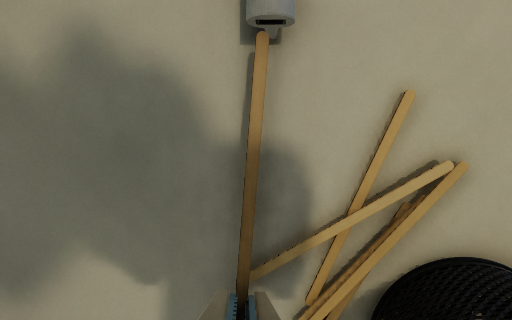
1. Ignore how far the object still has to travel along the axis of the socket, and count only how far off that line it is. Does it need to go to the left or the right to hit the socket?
right

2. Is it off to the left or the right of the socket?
left

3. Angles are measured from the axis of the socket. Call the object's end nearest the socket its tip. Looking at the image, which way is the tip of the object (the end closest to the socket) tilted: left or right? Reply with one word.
right

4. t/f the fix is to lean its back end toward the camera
false
